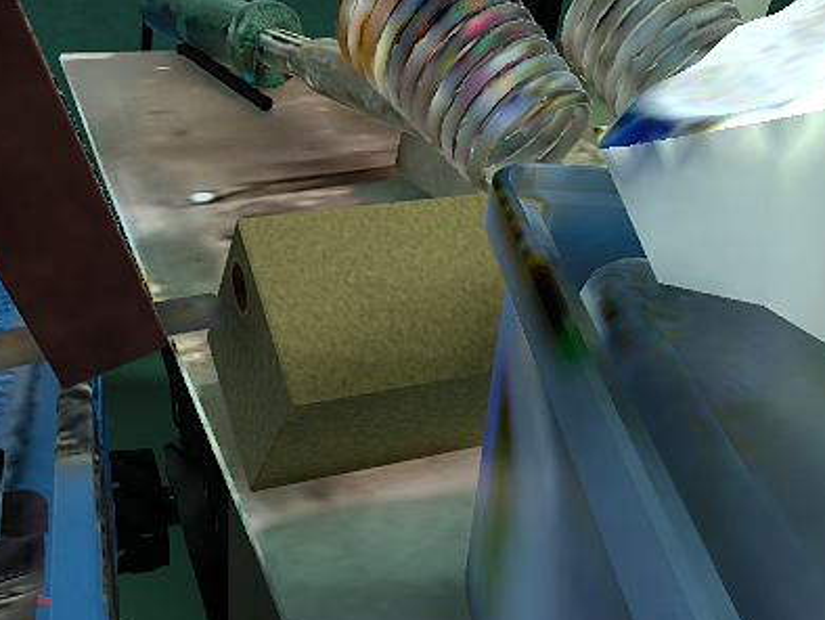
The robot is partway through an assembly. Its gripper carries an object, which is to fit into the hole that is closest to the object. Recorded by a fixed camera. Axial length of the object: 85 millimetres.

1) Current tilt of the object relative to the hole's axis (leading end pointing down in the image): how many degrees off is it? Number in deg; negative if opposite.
-4
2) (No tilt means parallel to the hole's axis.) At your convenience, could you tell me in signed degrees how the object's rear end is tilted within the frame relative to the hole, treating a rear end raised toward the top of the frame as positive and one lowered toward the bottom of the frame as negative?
-4°
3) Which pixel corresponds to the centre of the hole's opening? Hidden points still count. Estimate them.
(239, 287)
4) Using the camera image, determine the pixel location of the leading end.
(221, 308)
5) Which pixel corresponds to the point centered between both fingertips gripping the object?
(105, 333)
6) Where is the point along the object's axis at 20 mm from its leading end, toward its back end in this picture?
(111, 331)
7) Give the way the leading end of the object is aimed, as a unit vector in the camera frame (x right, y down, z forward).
[0.94, -0.24, 0.25]
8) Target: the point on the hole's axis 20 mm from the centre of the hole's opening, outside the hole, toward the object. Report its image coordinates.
(128, 301)
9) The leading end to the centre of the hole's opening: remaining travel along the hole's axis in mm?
3.4 mm
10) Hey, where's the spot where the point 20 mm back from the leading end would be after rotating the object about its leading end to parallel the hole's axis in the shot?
(110, 323)
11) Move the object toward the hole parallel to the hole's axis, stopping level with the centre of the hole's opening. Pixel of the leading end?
(239, 305)
